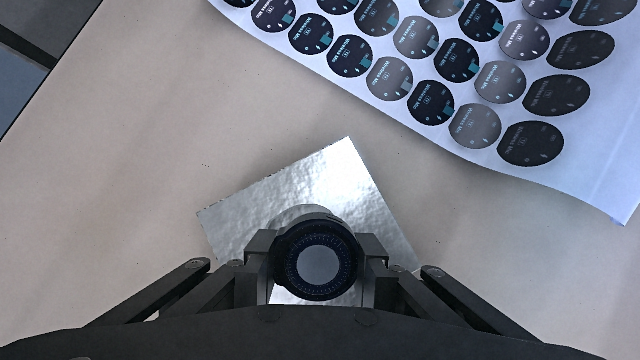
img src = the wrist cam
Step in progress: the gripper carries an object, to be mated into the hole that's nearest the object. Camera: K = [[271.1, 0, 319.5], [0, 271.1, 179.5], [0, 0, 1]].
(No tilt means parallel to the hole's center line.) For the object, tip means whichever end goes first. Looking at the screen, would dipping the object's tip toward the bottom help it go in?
Yes
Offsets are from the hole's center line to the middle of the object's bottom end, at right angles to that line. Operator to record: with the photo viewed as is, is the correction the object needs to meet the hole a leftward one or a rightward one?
Leftward
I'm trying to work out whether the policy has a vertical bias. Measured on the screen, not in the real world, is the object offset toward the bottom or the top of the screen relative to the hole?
Bottom
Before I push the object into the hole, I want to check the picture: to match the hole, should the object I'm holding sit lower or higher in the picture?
higher
